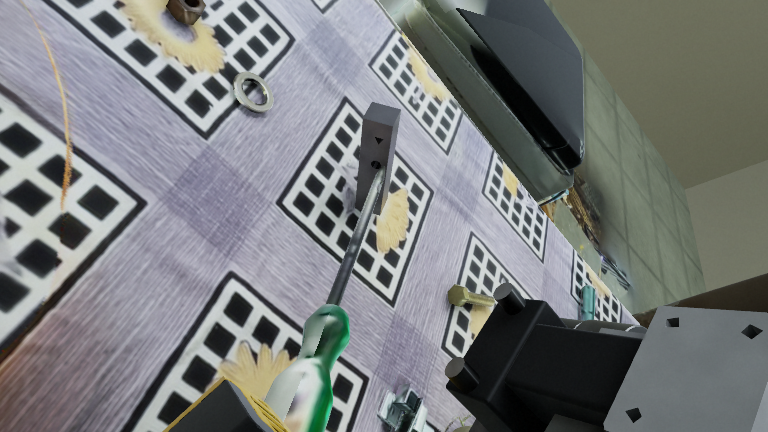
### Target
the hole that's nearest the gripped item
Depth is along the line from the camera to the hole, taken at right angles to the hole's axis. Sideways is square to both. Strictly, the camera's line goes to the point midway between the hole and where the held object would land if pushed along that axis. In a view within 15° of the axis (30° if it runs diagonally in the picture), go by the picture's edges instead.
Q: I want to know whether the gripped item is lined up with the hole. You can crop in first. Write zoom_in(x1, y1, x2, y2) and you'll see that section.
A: zoom_in(320, 140, 420, 240)
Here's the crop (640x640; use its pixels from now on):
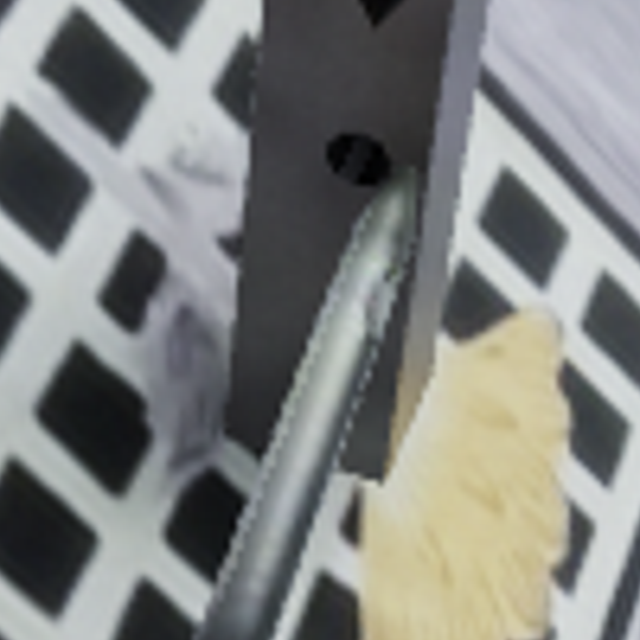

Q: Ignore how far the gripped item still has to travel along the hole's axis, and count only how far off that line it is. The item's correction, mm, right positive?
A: -5.3 mm

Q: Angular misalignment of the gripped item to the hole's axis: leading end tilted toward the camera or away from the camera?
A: Away

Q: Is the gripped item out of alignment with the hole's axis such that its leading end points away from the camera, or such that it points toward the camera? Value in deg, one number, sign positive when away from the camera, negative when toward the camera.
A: 15

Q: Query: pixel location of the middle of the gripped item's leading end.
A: (406,174)

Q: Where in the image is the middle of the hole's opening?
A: (358,159)

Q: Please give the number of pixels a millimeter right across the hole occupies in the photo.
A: 9.4

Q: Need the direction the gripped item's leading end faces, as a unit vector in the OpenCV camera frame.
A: [0.17, -0.51, 0.84]

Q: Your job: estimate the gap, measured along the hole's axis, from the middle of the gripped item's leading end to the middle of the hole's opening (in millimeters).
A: 0.7
